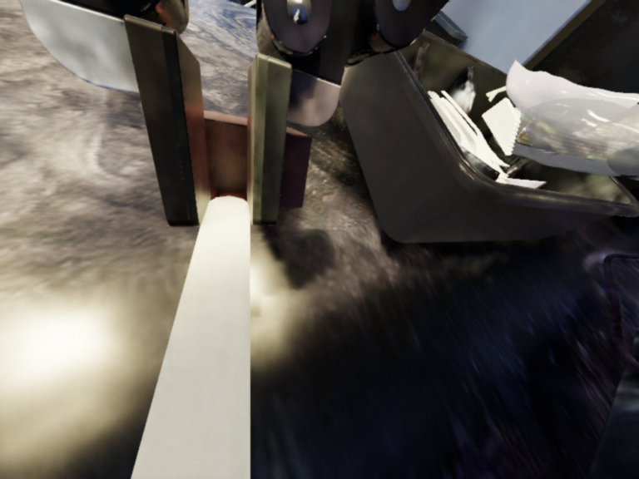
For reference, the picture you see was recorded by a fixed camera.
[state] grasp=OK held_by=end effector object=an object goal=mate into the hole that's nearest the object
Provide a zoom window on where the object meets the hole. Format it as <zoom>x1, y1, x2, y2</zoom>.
<zoom>160, 140, 290, 270</zoom>
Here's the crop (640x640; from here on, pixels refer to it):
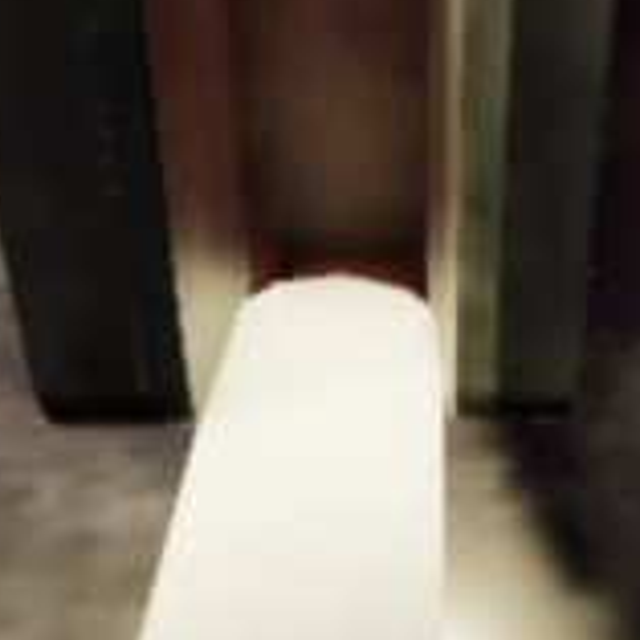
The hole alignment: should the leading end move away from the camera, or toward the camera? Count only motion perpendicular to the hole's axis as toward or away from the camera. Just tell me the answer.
away
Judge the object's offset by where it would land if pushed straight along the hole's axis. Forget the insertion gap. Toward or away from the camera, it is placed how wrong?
Too much toward the camera
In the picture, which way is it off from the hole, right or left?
left
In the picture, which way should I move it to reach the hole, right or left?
right
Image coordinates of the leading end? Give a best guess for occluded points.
(339, 285)
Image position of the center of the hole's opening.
(370, 271)
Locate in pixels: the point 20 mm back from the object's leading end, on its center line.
(331, 416)
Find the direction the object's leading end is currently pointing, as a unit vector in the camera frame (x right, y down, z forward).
[-0.34, -0.53, 0.78]
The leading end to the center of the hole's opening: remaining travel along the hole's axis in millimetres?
4.9 mm
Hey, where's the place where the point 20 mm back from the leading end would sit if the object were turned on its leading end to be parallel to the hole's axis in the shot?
(333, 419)
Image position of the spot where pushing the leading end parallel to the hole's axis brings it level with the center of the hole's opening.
(341, 261)
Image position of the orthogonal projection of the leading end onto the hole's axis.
(370, 296)
